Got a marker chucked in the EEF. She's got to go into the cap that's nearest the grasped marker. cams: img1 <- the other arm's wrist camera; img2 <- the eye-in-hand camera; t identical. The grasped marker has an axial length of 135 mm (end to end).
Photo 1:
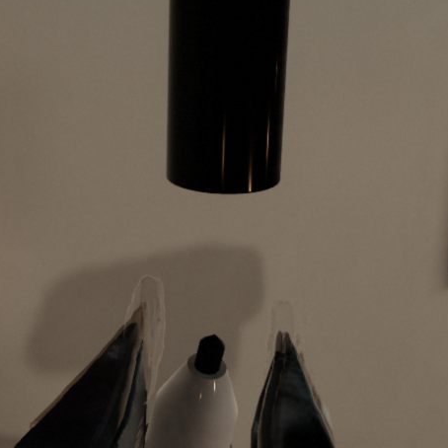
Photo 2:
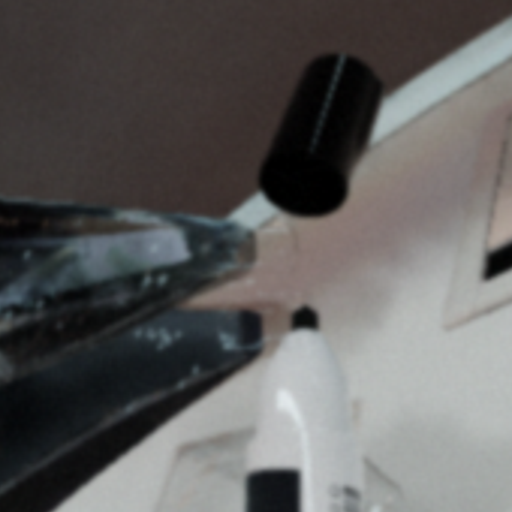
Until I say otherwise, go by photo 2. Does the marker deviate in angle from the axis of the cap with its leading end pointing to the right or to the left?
Left
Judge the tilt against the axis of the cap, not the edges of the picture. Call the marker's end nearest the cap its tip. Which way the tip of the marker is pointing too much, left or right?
It points too much to the left.
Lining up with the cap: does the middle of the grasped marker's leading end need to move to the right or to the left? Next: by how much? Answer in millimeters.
6.0 mm left
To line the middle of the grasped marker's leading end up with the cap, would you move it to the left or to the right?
Left
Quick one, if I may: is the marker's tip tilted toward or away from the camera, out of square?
Toward
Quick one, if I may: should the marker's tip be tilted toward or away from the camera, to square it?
Away
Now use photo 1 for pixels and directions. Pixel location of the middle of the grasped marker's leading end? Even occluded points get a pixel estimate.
[215, 334]
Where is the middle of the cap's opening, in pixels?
[223, 177]
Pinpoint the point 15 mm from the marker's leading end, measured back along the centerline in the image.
[195, 410]
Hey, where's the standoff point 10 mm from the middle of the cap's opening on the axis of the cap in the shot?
[220, 248]
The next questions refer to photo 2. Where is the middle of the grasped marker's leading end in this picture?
[305, 304]
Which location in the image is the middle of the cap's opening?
[302, 185]
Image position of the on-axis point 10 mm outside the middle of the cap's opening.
[288, 225]
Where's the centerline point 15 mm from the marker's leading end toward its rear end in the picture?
[304, 396]
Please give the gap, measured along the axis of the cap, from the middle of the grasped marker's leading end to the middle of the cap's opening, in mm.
25.8
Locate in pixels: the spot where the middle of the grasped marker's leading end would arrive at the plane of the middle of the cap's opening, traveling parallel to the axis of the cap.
[339, 191]
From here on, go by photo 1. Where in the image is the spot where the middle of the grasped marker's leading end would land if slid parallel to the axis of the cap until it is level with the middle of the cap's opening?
[221, 165]
